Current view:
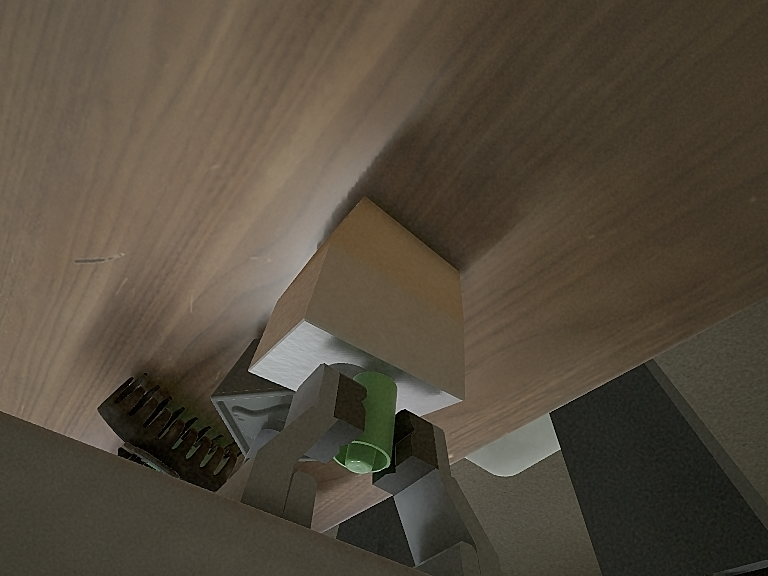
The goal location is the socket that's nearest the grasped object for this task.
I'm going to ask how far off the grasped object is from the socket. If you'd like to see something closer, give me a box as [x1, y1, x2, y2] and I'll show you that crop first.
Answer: [270, 330, 460, 520]
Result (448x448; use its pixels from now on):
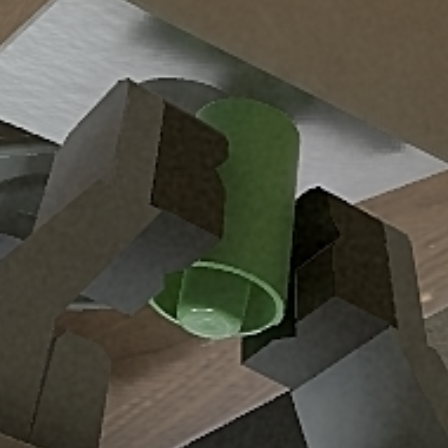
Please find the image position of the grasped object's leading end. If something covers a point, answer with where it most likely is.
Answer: (246, 133)
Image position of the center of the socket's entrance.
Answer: (186, 109)
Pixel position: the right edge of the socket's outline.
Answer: (246, 120)
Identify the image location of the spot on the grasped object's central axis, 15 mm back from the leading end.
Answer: (226, 230)
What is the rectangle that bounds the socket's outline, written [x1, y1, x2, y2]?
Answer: [126, 77, 245, 137]
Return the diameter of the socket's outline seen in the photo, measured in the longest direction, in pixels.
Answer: 121
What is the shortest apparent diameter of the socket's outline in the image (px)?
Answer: 56
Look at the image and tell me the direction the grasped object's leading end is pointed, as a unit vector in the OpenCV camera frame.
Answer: [0.14, -0.61, 0.78]
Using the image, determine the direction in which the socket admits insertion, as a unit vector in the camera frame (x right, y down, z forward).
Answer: [0.14, -0.74, 0.65]
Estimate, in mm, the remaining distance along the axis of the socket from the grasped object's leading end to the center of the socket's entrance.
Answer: 5.3 mm
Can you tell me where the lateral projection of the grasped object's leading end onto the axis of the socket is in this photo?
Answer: (179, 141)
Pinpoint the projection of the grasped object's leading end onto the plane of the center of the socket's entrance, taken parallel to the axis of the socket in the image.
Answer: (251, 99)
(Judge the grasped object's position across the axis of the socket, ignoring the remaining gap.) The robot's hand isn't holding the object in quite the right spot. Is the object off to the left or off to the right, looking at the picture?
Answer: It's off to the right.
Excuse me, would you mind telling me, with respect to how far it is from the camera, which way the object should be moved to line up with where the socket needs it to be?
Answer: Farther from the camera
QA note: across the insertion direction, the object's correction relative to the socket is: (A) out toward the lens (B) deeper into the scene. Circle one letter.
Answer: B
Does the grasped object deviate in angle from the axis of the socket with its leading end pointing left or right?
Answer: Right
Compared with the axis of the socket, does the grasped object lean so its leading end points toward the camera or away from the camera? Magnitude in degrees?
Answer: 10 deg away
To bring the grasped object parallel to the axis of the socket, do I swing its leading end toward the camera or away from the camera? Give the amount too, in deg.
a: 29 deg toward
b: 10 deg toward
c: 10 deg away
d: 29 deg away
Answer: b
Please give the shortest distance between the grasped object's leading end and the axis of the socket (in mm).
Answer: 11.4
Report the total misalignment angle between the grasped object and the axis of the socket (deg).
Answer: 10
